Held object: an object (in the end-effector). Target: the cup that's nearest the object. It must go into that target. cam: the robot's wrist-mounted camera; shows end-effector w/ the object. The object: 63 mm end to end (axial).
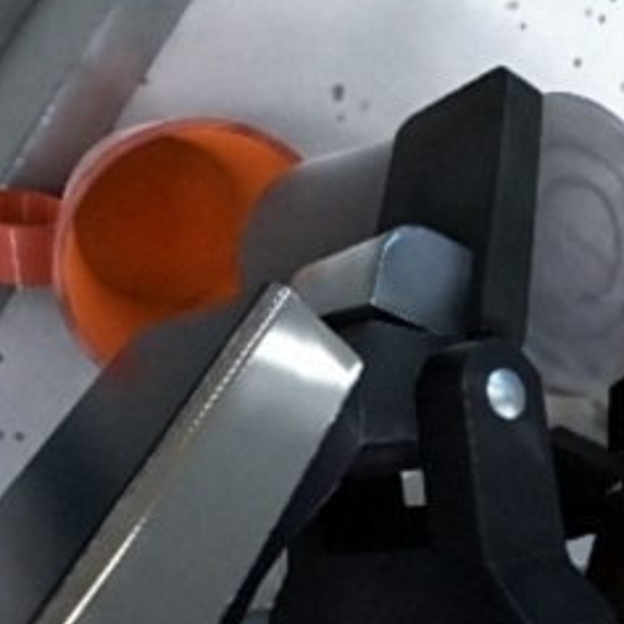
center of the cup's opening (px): [205, 268]
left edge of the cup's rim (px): [63, 274]
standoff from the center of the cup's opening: 13.8 mm
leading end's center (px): [339, 270]
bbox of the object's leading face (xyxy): [233, 158, 432, 384]
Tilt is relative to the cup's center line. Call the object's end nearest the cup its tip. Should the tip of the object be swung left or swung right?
It should be swung right.
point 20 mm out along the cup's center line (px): [237, 300]
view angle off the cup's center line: 22 degrees
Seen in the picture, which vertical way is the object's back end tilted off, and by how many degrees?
Up, 16°
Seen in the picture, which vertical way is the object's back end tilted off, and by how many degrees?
Up, 16°
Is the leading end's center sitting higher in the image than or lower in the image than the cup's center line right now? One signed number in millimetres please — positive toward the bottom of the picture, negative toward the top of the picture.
-1.4
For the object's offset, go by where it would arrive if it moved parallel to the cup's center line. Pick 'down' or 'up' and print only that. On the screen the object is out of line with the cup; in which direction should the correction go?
down
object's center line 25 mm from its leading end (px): [421, 264]
